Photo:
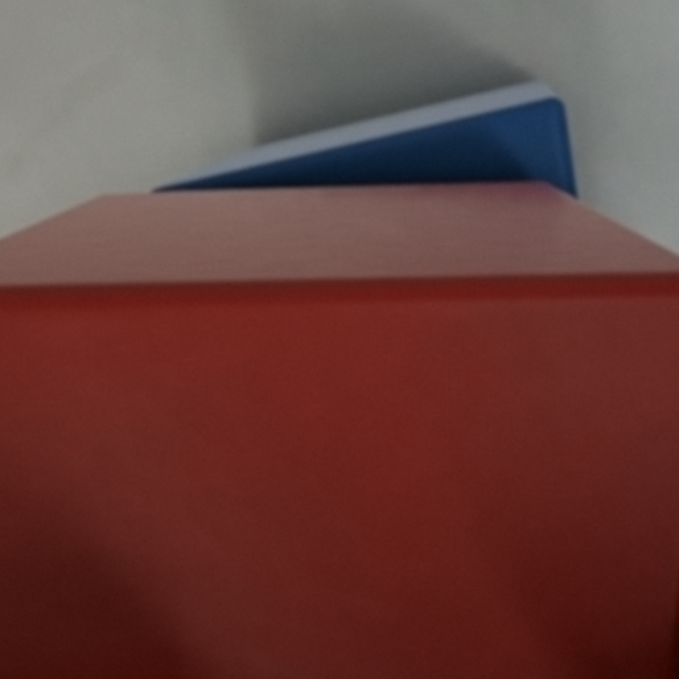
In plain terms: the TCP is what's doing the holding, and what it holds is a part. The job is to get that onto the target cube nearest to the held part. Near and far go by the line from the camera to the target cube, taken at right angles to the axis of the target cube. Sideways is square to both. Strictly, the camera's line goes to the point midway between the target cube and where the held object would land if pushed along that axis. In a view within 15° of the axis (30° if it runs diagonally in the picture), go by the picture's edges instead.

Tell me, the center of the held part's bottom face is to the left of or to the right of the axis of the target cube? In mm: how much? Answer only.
left, 4.1 mm
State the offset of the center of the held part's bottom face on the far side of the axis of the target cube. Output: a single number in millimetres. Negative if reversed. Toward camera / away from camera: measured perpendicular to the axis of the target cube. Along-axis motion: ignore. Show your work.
Leading end at (326, 392), target cube at (384, 351)
Gap along the axis ≈ 7.3 mm
Pushed straight on, it lands at (337, 371)
Its miss has a component of 37.3 px further from the camera
Scale that way ≈ 7.78 px/mm
Offset = 37.3 / 7.78 = 4.8 mm
So: 4.8
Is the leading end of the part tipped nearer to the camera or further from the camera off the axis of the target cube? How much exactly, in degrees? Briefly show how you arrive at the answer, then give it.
If it were straight, the part would be seen about 23° from end-on
It's seen about 19° from end-on
Its tail end leans 23 - 19 = 4° nearer to the camera, so its leading end points further from the camera
So: further, 4°
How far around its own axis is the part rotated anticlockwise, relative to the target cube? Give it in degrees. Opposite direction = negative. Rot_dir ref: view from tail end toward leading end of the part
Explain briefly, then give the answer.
Across its leading end, its midline runs from (118, 395) to (540, 389)
Matched to the target cube, that would run from (126, 434) to (538, 348)
So it's rolled about 11° clockwise
So: -11
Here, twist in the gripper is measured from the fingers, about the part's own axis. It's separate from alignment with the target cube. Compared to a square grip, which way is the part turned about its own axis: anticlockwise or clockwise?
clockwise
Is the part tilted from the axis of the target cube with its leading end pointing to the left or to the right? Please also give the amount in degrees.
left, 7°
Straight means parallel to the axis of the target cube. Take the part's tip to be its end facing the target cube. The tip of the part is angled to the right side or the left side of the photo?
It is angled to the left side.
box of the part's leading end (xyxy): [96, 180, 551, 571]
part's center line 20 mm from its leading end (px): (319, 463)
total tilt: 9°
